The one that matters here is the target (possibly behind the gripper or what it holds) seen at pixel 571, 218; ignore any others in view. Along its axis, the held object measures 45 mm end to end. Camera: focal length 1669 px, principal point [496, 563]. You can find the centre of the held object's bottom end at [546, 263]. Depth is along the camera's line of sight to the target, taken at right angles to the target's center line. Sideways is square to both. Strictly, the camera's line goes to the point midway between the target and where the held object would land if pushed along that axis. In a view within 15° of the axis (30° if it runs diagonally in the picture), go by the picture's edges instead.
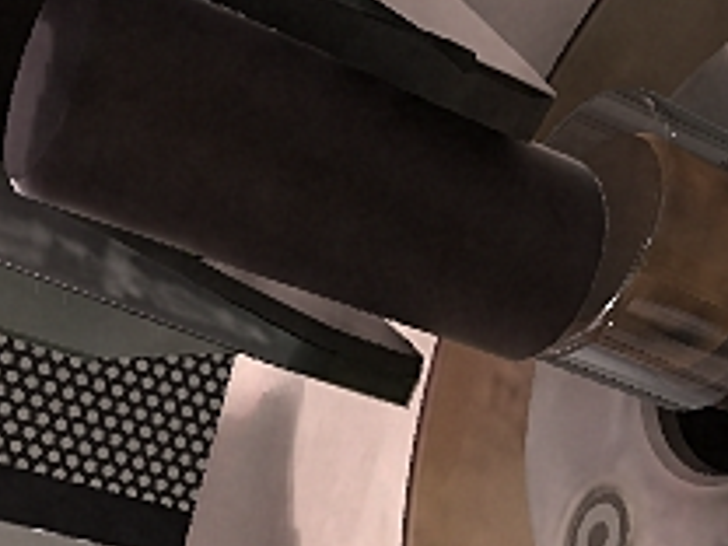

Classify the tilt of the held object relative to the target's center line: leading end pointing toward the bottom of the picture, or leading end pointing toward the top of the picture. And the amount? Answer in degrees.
Up, 1°

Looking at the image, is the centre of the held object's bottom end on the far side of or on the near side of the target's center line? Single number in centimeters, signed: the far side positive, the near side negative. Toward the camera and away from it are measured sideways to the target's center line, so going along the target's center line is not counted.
0.01

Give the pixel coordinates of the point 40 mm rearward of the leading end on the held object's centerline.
[109, 96]

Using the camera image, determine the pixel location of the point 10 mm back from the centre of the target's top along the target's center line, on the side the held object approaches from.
[477, 177]

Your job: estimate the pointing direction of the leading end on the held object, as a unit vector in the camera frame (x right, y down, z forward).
[0.82, 0.21, 0.53]

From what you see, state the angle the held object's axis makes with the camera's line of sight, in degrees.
59°

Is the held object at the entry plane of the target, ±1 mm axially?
Yes

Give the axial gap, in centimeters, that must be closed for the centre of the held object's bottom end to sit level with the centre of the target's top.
0.06 cm

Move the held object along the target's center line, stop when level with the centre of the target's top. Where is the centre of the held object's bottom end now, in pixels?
[551, 266]

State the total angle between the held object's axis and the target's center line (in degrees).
1°
